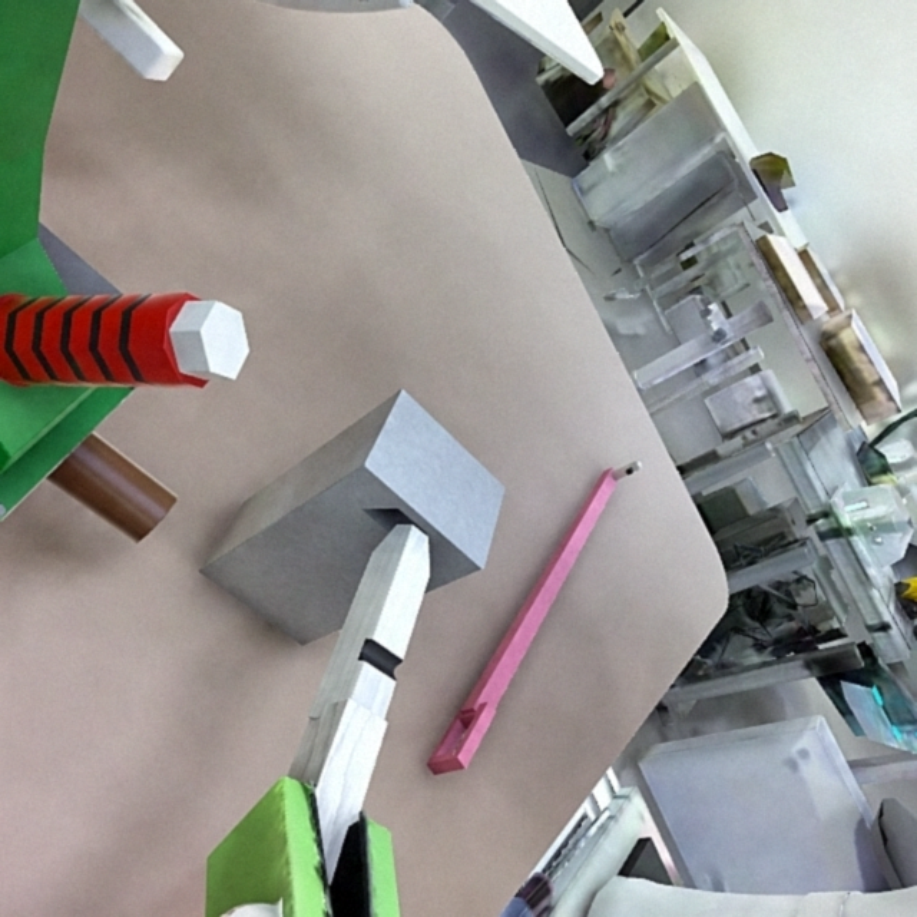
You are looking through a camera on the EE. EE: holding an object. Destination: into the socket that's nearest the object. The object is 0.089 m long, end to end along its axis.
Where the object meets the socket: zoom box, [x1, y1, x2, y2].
[260, 450, 540, 730]
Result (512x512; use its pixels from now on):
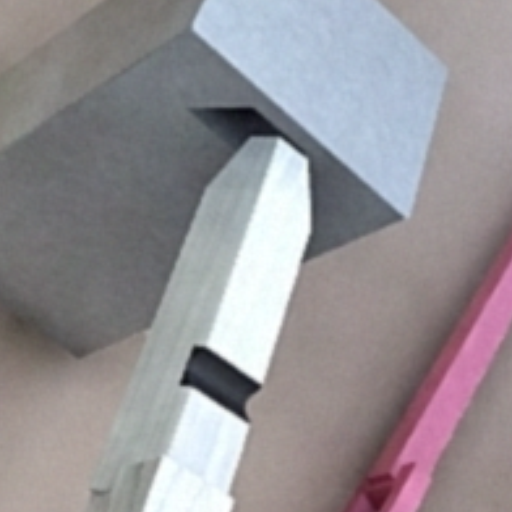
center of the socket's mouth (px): [246, 131]
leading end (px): [280, 147]
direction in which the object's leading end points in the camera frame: [0.23, -0.70, 0.68]
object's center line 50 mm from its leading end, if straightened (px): [171, 433]
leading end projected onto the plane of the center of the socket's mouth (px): [283, 137]

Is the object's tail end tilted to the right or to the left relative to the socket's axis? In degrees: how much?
right, 1°

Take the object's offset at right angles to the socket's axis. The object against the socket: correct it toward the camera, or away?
away

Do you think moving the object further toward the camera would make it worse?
Yes

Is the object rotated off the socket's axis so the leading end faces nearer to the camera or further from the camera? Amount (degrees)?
nearer, 3°

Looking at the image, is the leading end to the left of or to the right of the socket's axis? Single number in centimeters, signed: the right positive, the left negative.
0.58

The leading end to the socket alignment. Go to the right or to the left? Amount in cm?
left, 0.58 cm
